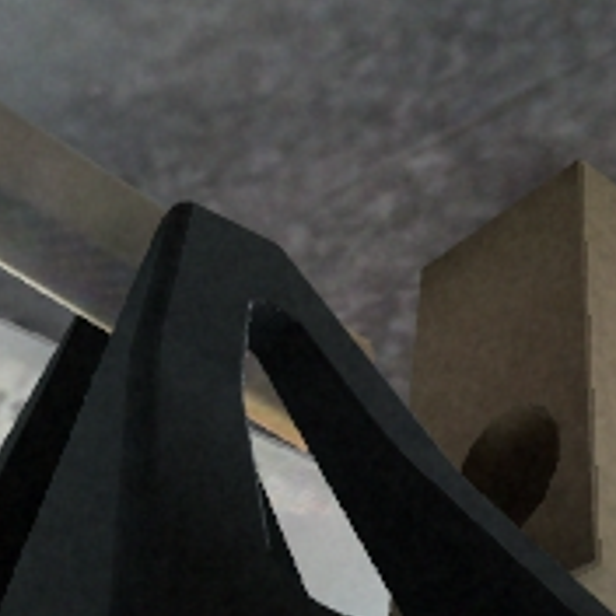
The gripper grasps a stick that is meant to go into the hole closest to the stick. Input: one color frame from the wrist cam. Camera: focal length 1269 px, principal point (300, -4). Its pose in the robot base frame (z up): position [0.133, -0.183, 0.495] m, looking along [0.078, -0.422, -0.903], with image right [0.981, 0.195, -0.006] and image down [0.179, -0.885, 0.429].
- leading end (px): (335, 394)
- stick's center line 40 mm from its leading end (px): (37, 209)
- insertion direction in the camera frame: [0.77, 0.58, 0.27]
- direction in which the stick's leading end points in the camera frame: [0.78, 0.57, 0.27]
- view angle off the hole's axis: 55.7°

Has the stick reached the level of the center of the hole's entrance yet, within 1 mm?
no
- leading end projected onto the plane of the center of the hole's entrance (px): (452, 470)

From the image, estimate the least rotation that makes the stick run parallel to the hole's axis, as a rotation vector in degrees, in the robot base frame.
[0, 0, -1]

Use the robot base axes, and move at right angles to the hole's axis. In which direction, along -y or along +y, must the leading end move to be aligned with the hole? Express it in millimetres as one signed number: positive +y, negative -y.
6.7

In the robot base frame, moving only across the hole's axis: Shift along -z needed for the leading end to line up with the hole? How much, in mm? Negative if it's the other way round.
-6.0

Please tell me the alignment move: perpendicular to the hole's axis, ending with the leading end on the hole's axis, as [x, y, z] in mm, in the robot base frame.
[3.6, 6.7, 6.0]

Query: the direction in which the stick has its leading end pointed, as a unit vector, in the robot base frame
[0.89, -0.46, -0.01]

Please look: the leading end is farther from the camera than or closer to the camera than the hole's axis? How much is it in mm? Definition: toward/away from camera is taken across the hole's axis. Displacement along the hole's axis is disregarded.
farther, 9.2 mm

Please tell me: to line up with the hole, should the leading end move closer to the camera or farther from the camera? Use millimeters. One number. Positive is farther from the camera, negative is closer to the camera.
-9.2
